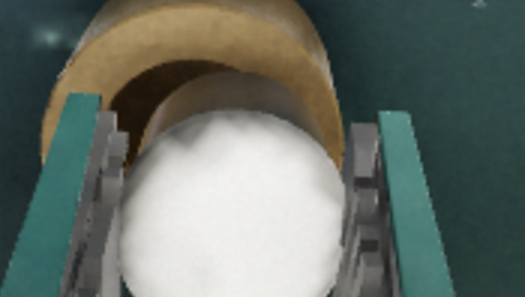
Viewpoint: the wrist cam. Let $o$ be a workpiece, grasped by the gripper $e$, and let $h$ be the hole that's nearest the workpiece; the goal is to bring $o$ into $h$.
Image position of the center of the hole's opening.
(193, 150)

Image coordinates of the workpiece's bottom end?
(233, 159)

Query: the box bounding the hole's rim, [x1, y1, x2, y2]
[96, 59, 289, 238]

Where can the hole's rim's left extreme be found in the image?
(95, 142)

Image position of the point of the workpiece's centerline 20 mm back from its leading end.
(232, 224)

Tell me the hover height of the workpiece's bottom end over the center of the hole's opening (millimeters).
3.2 mm

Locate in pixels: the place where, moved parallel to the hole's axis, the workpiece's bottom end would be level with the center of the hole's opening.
(233, 149)

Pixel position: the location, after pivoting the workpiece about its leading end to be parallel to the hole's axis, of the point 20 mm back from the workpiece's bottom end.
(229, 235)

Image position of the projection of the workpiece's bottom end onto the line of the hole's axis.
(191, 160)

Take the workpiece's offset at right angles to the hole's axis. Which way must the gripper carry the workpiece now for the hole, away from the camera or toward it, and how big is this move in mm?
Away from the camera, 0.8 mm.

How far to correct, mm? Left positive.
6.2 mm

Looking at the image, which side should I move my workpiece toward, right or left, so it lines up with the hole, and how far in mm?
Left, 6.2 mm

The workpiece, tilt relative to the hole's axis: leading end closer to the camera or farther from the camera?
farther
